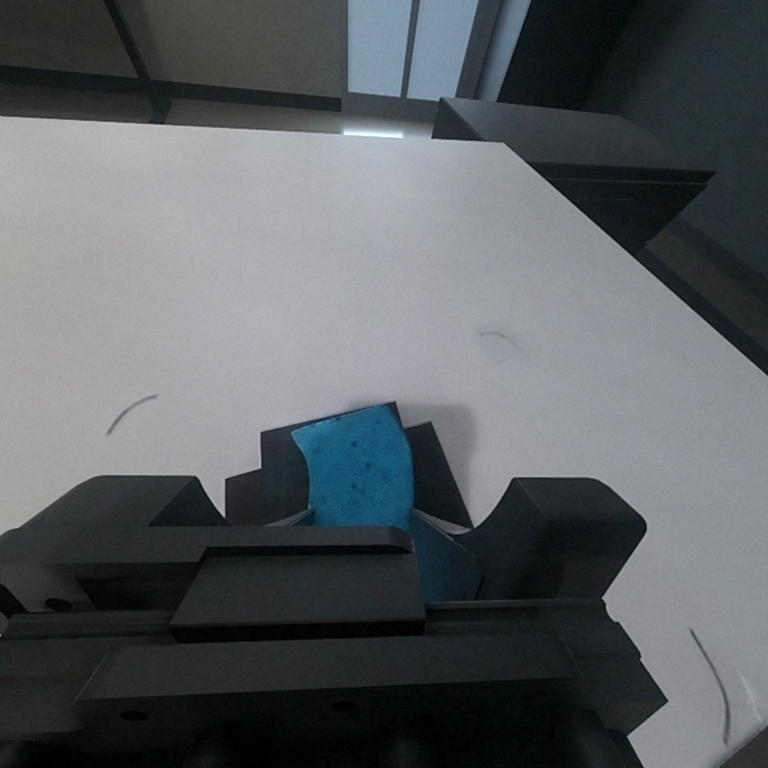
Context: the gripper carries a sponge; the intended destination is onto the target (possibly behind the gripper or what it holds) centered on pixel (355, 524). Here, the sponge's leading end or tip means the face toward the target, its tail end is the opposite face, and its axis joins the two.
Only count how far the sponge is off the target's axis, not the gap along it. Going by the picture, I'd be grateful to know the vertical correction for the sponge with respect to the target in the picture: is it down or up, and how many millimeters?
Down, 10.3 mm
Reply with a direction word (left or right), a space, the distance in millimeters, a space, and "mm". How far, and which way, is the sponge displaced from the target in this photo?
right 2.6 mm
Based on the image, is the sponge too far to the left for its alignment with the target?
No
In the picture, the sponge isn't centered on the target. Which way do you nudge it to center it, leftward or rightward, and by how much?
Leftward, 2.6 mm
